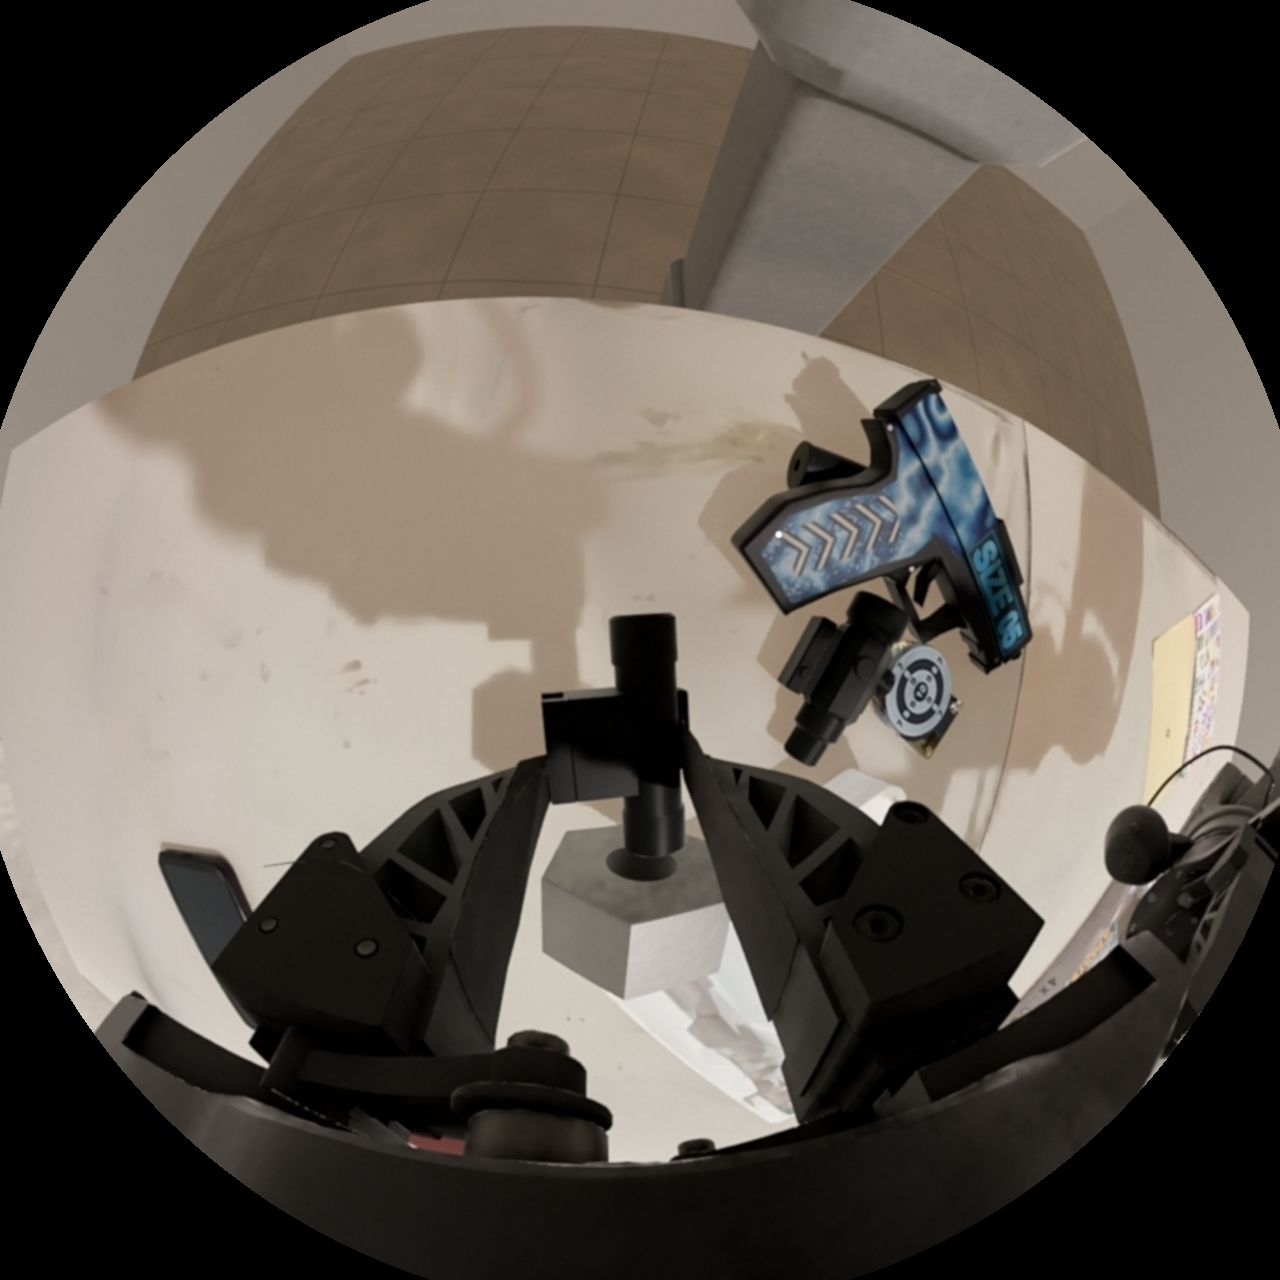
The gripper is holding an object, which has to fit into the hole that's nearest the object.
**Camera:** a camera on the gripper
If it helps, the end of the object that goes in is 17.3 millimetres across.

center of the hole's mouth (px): (641, 862)
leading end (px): (655, 845)
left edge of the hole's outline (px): (606, 858)
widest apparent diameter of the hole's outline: 72 px
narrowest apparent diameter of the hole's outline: 35 px
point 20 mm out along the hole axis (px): (647, 803)
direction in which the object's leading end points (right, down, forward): [0.06, 1.00, 0.04]
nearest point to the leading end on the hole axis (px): (644, 836)
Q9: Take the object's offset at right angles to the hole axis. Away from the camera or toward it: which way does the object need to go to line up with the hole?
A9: away
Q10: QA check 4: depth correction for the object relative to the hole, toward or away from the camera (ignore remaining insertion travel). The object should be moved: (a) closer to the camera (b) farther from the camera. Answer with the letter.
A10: b
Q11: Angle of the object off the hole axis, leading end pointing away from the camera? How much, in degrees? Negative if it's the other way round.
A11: -1
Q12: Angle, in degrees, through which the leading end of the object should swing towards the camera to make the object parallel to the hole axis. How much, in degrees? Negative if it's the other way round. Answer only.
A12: -1
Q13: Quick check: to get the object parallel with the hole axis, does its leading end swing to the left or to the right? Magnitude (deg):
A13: left, 8°
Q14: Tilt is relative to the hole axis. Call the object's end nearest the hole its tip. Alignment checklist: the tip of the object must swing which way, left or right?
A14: left
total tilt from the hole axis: 8°
